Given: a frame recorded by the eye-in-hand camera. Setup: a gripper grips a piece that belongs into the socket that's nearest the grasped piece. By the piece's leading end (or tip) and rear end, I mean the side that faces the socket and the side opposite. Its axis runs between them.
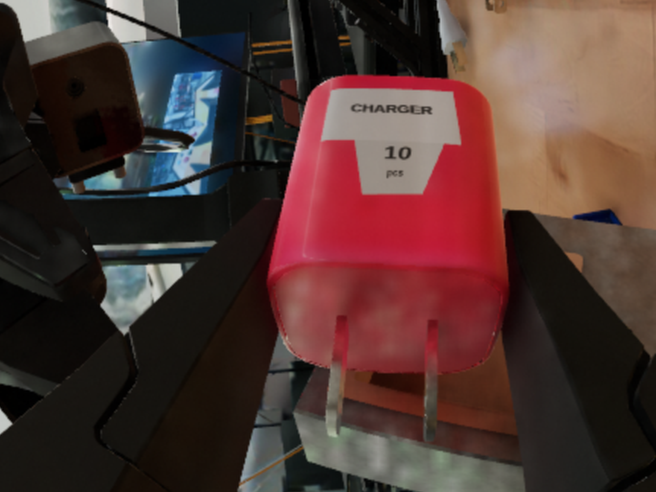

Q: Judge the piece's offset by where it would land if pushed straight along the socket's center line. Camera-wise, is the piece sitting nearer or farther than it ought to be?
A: farther

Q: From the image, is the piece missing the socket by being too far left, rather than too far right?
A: Yes

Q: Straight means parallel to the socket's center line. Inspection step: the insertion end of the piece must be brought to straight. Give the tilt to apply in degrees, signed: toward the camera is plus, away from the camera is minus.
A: 10°

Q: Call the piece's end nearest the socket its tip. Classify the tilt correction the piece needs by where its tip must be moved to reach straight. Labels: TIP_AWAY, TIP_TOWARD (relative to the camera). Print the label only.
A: TIP_TOWARD

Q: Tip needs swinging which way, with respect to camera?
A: Toward the camera.

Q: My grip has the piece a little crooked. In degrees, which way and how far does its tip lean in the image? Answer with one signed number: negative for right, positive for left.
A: 2°

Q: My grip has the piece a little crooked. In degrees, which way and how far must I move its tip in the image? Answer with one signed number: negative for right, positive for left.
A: -2°

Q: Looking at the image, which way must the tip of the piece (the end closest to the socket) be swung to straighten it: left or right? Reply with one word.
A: right

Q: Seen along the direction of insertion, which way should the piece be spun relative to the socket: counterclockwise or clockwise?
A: It should be spun clockwise.

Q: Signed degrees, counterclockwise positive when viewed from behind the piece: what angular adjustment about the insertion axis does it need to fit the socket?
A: -15
